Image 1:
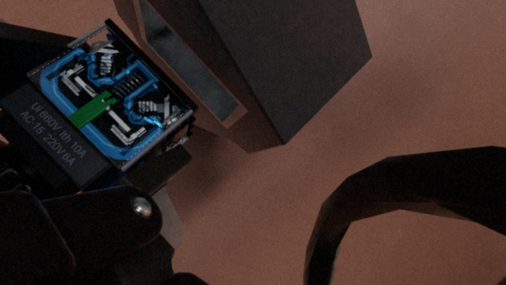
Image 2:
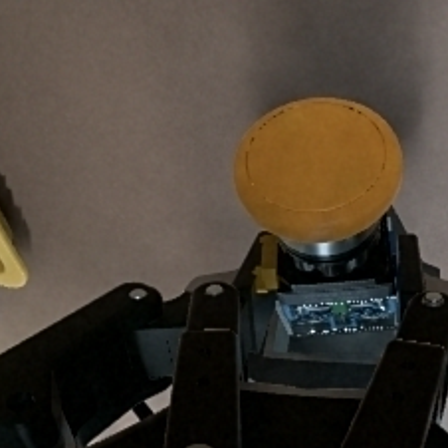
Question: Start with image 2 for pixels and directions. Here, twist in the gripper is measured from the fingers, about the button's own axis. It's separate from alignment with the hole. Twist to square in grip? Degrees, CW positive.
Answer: +7°

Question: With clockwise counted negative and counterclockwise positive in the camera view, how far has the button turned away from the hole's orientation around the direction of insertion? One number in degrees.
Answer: +8°

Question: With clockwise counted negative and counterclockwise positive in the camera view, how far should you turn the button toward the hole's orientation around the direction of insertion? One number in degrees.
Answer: -8°

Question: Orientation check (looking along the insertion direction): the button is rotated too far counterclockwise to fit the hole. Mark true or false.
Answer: True

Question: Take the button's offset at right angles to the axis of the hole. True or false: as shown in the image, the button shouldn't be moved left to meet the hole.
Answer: False

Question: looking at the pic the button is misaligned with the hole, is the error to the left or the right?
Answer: to the right

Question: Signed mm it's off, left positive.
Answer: -3.0 mm

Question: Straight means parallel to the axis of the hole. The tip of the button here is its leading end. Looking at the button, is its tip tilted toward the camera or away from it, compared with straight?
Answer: away

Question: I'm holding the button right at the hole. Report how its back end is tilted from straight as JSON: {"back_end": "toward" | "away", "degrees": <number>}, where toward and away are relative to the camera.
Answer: {"back_end": "toward", "degrees": 8}

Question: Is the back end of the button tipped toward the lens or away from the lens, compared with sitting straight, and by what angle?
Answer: Toward the lens, 8°
